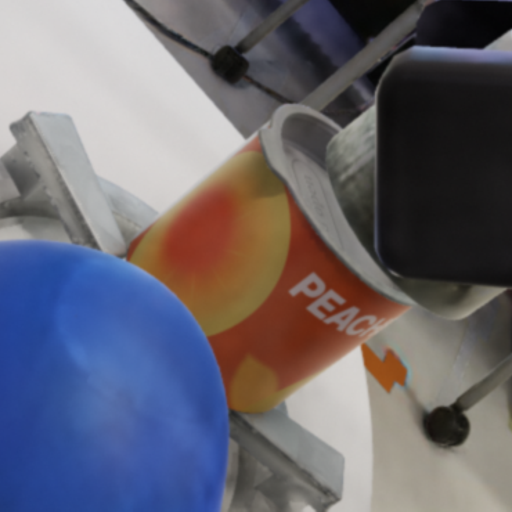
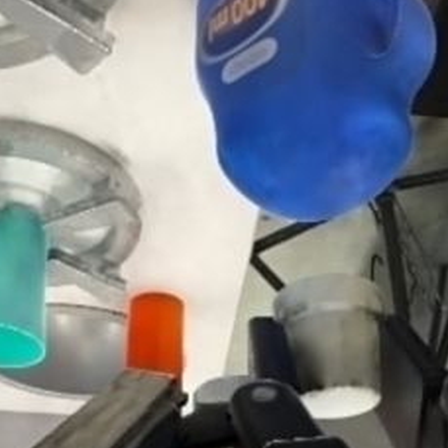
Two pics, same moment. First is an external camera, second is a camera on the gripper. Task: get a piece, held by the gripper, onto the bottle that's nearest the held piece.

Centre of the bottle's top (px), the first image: (176, 356)
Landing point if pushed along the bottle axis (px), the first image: (211, 364)
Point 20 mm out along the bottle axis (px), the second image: (336, 270)
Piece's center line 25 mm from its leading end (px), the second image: (336, 404)
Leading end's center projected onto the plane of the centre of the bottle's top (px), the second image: (316, 191)
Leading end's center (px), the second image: (327, 301)
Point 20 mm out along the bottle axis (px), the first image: (297, 264)
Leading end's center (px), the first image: (399, 225)
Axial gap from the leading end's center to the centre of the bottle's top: 31 mm
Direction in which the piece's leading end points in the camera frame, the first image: [-0.75, 0.59, 0.30]
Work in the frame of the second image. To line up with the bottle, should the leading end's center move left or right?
Right
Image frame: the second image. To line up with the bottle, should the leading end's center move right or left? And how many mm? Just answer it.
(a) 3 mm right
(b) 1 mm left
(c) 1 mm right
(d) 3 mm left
a
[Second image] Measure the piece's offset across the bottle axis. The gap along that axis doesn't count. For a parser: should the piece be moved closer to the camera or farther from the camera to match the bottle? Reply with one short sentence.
It should be moved farther from the camera.
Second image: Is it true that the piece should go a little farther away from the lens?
Yes
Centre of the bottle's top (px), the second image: (329, 203)
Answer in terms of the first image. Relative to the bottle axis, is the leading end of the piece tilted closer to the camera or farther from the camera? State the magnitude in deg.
Farther, 1°
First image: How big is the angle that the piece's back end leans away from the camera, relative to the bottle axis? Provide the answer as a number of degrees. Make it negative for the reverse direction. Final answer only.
-1
